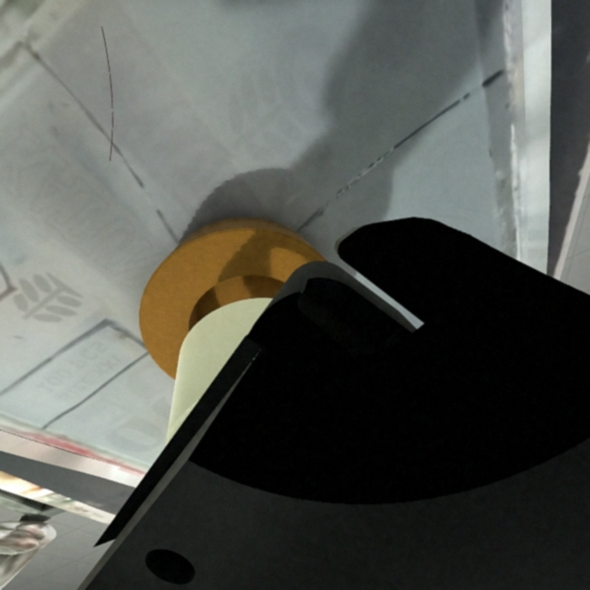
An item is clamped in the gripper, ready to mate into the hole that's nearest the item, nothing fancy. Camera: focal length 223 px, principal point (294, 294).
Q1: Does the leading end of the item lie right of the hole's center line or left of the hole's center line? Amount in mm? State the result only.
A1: 0.0 mm

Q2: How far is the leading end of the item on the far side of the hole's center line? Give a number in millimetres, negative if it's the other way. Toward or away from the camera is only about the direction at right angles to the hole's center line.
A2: 0.1

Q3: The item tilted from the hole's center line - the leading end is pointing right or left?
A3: Left

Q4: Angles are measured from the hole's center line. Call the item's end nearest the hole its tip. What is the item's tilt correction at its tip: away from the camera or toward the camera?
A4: The tip needs 5° away from the camera.

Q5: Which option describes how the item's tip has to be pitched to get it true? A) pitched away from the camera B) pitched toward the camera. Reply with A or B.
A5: A
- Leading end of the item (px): (254, 354)
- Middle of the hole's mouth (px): (253, 330)
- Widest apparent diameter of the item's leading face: 141 px
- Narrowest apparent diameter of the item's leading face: 96 px
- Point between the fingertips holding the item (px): (320, 341)
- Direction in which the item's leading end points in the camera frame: [-0.30, -0.52, 0.80]
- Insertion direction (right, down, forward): [-0.20, -0.45, 0.87]
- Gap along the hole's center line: 26.2 mm
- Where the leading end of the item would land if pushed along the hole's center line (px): (253, 330)
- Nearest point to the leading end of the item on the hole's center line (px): (254, 354)
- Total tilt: 8 deg
